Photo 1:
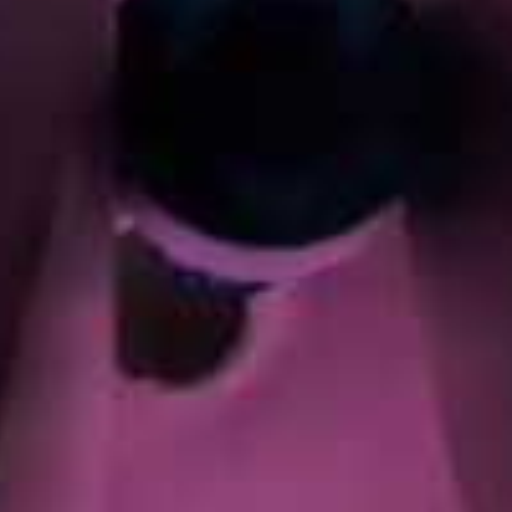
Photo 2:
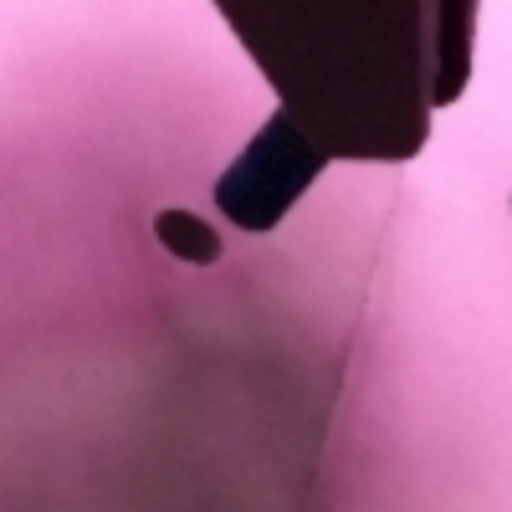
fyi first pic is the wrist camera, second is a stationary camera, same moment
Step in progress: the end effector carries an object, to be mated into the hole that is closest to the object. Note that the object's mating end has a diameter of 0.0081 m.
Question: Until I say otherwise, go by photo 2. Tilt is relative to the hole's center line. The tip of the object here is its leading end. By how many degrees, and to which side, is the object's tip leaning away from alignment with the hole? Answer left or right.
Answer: 7 degrees, left
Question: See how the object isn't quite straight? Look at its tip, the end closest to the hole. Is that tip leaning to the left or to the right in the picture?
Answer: Left
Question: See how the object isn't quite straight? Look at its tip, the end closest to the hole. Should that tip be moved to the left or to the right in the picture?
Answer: Right
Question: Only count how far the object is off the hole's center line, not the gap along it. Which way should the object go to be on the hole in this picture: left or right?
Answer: left
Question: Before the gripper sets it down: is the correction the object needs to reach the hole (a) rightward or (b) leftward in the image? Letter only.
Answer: b
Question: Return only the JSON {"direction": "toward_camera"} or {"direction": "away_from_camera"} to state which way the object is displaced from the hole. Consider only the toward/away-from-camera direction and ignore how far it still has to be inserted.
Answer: {"direction": "toward_camera"}
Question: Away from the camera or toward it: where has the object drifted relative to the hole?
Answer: Toward it
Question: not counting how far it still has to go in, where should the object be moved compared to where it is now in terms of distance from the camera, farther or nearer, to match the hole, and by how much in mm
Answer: farther, 3.0 mm
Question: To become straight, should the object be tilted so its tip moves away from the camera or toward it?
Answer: It should be tilted so its tip moves toward the camera.
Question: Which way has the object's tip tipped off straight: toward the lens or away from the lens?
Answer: Away from the lens, by 2°.
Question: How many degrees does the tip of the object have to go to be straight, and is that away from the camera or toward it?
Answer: 2°, toward the camera
